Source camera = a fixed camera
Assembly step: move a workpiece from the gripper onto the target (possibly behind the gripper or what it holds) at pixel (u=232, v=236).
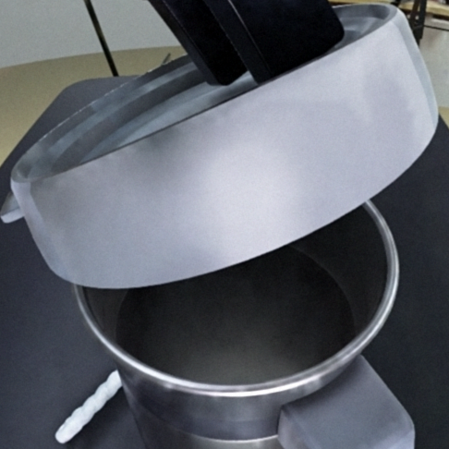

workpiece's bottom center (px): (226, 148)
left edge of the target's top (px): (70, 243)
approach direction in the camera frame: [0.05, 0.67, 0.74]
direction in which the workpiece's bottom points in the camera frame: [0.39, 0.75, 0.53]
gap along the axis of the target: 20.6 mm
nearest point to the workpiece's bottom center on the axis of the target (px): (229, 168)
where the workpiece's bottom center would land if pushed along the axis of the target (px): (228, 216)
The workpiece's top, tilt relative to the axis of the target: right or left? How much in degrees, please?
left, 20°
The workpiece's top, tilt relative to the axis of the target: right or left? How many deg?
left, 20°
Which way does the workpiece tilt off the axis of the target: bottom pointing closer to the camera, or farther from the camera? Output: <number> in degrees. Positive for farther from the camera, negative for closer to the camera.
-13
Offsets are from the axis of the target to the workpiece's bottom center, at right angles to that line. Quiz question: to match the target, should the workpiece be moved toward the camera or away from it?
Toward it
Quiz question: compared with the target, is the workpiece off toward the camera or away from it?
Away from it
